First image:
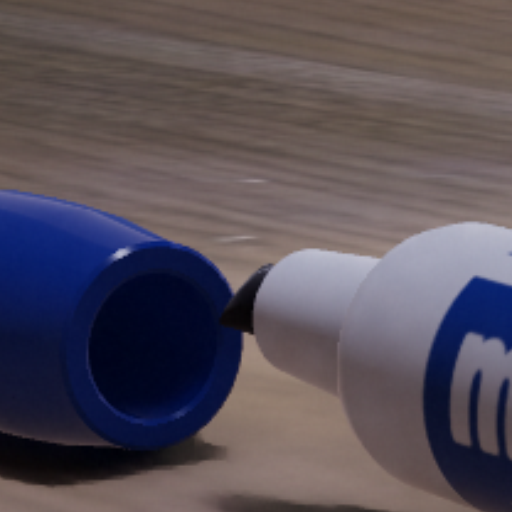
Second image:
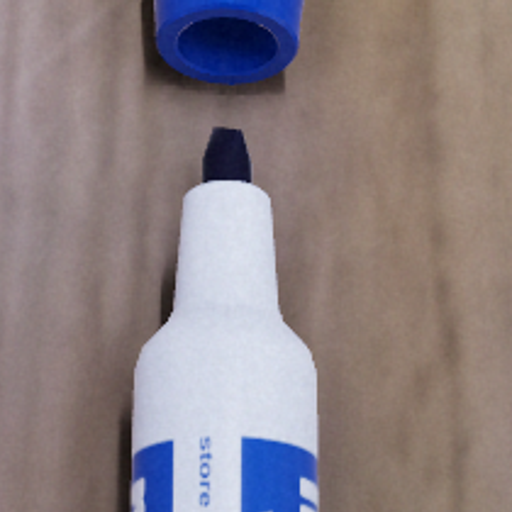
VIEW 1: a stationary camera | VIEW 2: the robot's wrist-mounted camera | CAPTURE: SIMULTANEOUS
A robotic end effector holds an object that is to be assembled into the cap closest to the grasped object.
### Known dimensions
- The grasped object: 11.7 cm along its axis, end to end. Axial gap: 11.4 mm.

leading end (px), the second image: (222,121)
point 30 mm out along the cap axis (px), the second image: (218,308)
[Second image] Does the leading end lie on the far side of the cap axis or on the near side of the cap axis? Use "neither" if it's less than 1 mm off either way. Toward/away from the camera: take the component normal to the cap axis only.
near side
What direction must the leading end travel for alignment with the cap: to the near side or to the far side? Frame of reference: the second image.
far side
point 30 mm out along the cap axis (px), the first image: (379,403)
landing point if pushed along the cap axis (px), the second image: (225,22)
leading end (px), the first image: (229,303)
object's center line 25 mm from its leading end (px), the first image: (432,364)
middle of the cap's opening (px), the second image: (227,47)
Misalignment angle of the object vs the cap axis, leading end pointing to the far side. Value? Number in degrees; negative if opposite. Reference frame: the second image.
-3
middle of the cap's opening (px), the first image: (155,346)
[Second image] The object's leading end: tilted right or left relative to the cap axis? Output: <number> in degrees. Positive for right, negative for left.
-1
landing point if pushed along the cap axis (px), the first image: (148,284)
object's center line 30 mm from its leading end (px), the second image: (219,402)
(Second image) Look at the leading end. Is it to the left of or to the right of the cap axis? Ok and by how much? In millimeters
left, 0.3 mm
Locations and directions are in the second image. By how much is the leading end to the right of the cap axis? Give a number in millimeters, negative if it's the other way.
-0.3
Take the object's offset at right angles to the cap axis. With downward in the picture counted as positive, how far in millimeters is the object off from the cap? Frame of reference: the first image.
-4.3 mm
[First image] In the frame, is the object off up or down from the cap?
up
